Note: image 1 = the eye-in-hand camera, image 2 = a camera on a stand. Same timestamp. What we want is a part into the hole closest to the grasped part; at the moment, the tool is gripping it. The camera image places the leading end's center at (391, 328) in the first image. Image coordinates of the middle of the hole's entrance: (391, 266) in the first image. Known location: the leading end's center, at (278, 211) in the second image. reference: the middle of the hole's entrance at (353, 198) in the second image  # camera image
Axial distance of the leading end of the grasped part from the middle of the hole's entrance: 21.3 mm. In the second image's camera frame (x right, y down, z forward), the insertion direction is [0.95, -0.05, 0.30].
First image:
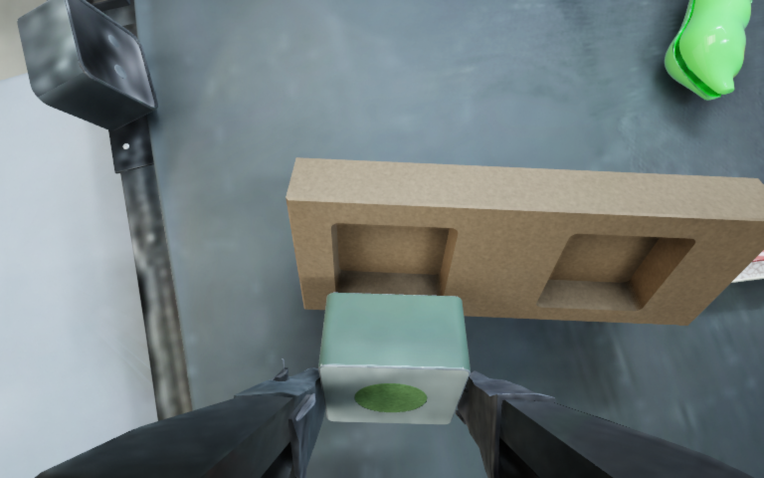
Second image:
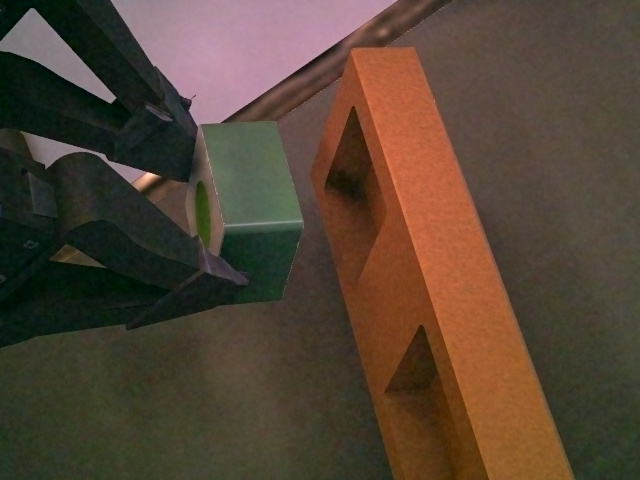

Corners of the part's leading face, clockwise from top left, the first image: (326, 291), (463, 295), (445, 359), (333, 356)
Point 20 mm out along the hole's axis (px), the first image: (390, 318)
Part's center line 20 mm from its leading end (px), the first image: (391, 393)
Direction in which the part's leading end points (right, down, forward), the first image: [0.02, -0.74, 0.67]
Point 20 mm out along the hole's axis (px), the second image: (285, 202)
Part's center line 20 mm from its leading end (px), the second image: (208, 216)
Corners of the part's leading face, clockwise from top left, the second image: (275, 117), (305, 224), (281, 303), (255, 200)
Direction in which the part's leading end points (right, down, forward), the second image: [0.95, -0.07, 0.29]
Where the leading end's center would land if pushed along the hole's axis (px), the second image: (350, 208)
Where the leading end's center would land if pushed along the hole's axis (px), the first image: (392, 273)
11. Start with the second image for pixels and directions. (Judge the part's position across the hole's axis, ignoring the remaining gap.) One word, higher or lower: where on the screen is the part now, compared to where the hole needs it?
lower
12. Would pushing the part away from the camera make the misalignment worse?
Yes
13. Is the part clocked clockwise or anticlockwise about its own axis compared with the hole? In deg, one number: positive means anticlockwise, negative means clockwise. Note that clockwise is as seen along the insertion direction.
0
